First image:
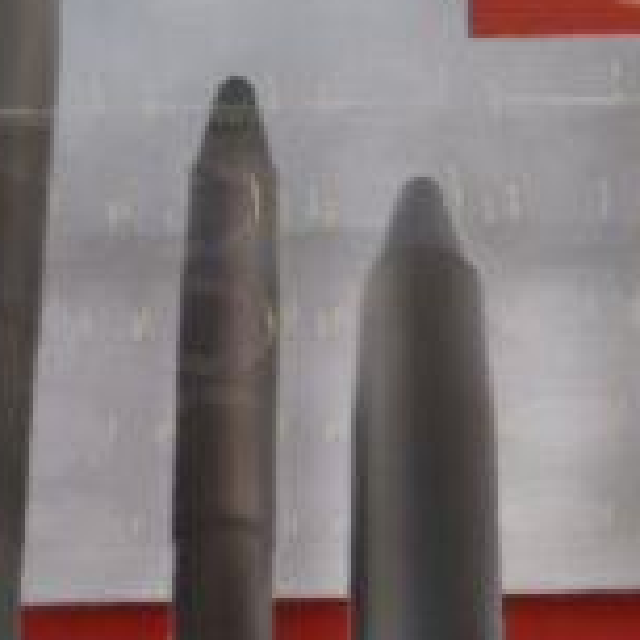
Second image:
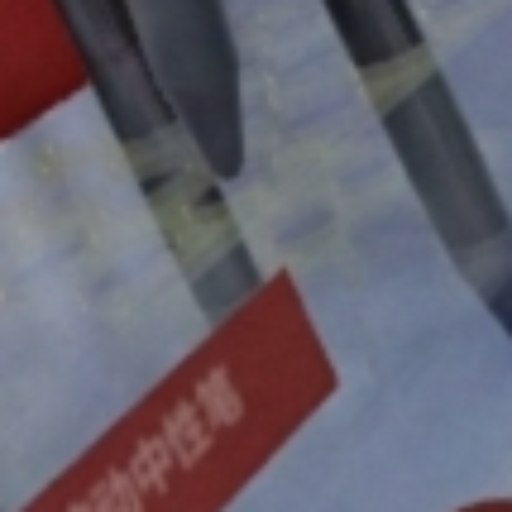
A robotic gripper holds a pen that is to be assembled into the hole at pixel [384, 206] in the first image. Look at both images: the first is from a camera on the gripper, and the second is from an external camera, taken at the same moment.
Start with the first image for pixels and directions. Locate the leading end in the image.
(421, 187)
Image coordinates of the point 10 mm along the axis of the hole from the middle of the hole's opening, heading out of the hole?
(386, 300)
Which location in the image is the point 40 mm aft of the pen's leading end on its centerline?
(424, 557)
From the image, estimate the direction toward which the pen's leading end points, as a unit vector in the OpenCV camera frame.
[0.00, -0.79, 0.61]
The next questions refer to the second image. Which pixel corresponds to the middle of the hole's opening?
(228, 179)
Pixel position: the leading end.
(230, 174)
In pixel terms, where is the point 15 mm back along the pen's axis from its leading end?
(193, 56)
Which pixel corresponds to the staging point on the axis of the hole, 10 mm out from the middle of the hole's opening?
(194, 105)
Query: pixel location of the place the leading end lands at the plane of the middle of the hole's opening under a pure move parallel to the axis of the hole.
(239, 194)
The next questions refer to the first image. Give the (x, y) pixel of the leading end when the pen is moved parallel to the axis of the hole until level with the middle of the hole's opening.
(420, 163)
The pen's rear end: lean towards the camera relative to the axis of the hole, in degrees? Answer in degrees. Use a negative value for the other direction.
10
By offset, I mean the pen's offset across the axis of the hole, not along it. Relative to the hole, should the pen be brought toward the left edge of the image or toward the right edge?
It should be brought toward the left edge.
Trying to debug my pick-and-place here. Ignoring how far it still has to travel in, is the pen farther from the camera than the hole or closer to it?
Closer
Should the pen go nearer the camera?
No
